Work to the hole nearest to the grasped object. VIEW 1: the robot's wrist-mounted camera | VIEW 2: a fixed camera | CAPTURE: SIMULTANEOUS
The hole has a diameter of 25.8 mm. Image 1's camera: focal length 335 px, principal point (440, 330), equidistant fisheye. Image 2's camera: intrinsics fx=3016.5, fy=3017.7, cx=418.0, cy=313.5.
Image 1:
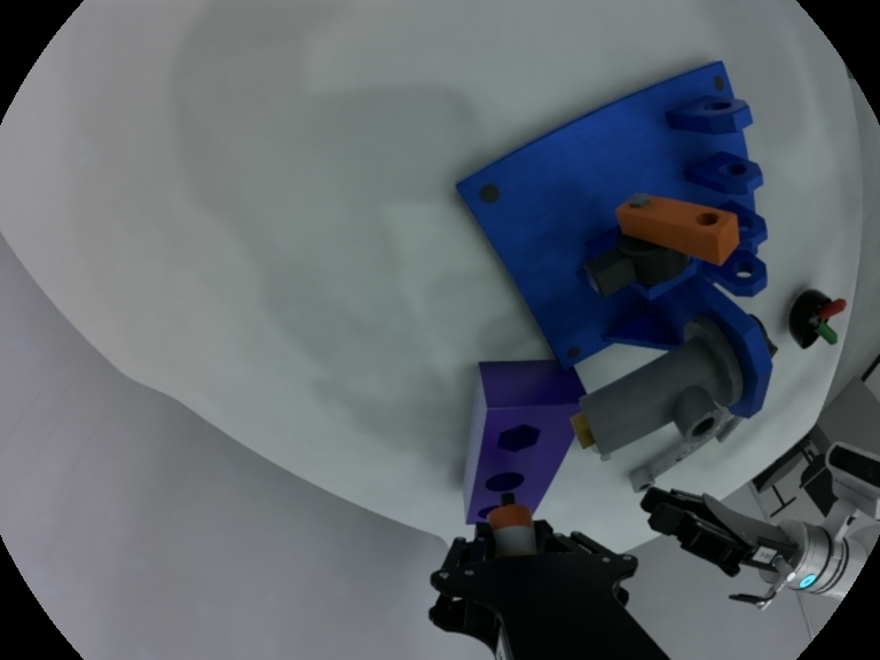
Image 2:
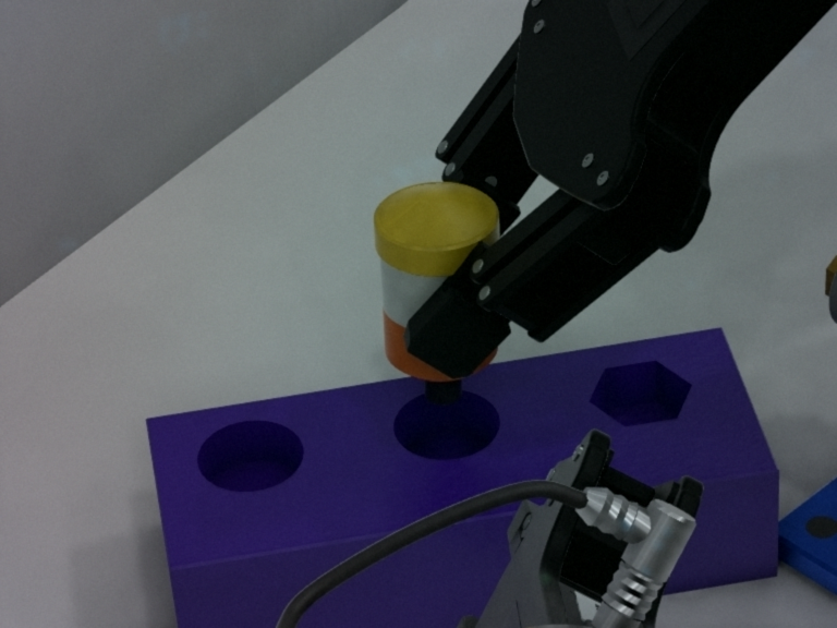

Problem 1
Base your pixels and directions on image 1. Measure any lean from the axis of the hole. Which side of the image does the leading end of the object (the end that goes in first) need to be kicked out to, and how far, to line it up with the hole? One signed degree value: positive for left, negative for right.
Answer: 3°
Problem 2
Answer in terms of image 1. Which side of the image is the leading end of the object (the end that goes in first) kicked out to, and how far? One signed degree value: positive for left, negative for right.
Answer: -3°
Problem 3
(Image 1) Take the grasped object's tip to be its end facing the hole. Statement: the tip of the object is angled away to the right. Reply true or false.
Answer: true
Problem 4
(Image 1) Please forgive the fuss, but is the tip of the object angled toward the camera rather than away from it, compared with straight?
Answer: No
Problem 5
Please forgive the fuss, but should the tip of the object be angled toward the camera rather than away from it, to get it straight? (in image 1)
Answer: Yes
